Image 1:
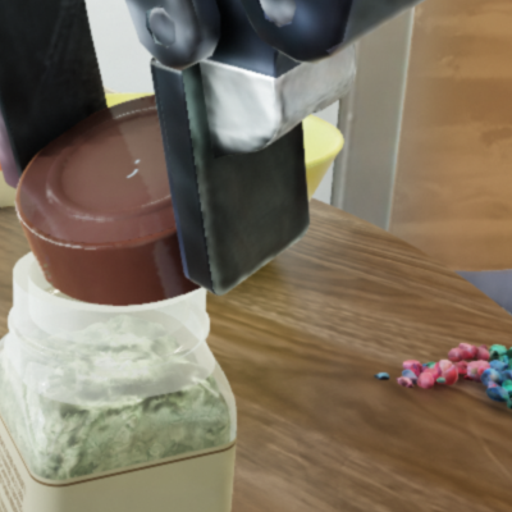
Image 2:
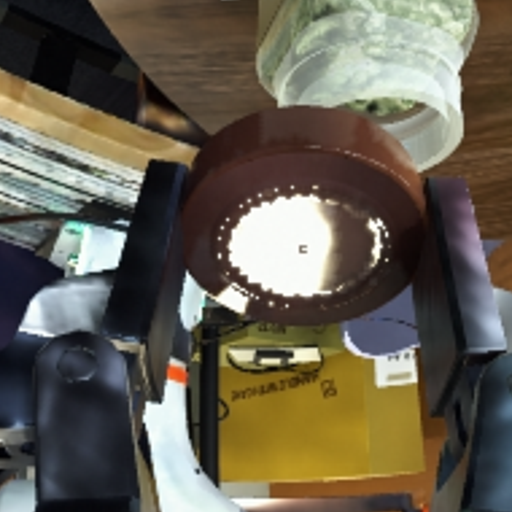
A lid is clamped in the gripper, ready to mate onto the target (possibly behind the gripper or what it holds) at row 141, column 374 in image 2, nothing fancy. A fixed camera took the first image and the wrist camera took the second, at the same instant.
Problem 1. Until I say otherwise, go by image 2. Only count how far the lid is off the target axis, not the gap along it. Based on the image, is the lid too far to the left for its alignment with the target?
Yes
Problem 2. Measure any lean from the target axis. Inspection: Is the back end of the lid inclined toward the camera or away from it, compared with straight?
The back end is inclined 24° toward the camera.
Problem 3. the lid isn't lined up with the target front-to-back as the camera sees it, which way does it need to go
back, away from the camera
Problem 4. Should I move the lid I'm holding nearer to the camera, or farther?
I should move it farther.
